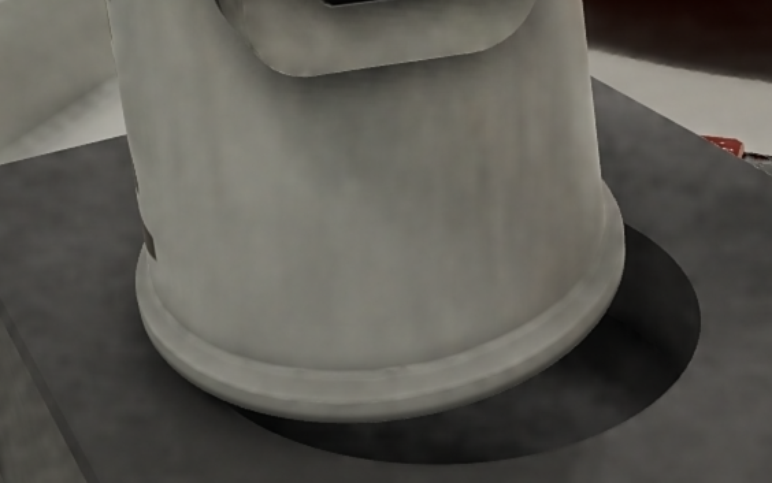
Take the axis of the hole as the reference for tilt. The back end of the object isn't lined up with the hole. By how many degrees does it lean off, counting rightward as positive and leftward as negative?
-4°
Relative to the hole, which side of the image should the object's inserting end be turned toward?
Left
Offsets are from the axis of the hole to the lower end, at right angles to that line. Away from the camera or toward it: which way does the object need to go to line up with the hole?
toward
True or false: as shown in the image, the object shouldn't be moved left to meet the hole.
True
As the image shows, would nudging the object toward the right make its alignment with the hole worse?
No
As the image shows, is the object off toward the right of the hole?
No
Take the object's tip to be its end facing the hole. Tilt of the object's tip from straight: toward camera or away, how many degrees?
Away, 6°
